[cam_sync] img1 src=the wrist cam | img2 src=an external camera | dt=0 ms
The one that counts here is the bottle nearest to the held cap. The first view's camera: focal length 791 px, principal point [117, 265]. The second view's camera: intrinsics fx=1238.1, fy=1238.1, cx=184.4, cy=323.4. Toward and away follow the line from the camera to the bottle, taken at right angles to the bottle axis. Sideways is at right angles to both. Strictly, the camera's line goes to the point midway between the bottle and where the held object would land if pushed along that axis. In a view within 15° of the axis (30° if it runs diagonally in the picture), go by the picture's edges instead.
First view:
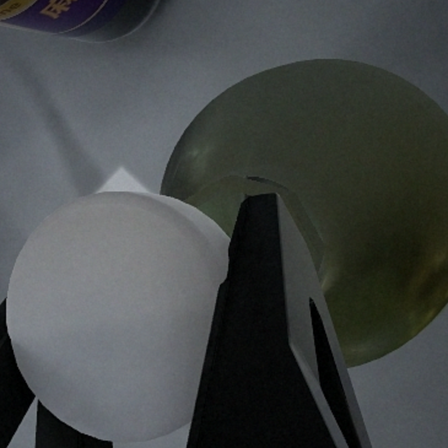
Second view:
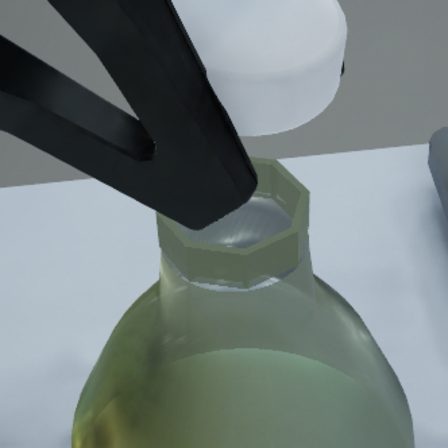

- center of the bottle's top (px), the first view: [232, 261]
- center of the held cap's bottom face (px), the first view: [145, 309]
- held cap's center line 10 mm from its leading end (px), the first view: [114, 317]
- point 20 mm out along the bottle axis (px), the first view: [193, 284]
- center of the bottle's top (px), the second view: [233, 201]
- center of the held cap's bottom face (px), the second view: [240, 75]
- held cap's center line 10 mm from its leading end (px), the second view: [245, 23]
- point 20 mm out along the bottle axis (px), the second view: [229, 105]
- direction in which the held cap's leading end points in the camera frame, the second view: [-0.03, 0.65, 0.76]
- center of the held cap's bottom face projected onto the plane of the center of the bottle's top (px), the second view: [243, 172]
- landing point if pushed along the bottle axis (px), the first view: [191, 283]
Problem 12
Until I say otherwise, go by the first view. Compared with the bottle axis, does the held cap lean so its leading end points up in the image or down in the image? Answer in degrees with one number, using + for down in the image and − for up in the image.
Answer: 5.9
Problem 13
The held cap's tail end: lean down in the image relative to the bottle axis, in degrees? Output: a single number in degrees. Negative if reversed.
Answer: -5.9
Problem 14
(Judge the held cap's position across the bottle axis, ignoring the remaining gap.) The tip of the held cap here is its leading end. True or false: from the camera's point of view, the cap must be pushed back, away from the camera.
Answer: False
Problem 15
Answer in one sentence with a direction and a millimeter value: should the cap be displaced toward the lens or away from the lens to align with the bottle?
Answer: It should be displaced 7.6 mm toward the lens.
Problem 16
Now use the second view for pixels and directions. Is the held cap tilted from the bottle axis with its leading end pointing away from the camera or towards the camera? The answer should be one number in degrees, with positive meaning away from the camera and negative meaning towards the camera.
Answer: 2.6
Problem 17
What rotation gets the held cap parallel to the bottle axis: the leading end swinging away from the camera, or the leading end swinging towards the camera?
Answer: towards
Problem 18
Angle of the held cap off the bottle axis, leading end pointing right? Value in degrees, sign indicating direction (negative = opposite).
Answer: -5.5
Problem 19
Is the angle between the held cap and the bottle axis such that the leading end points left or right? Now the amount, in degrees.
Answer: 5.5° left
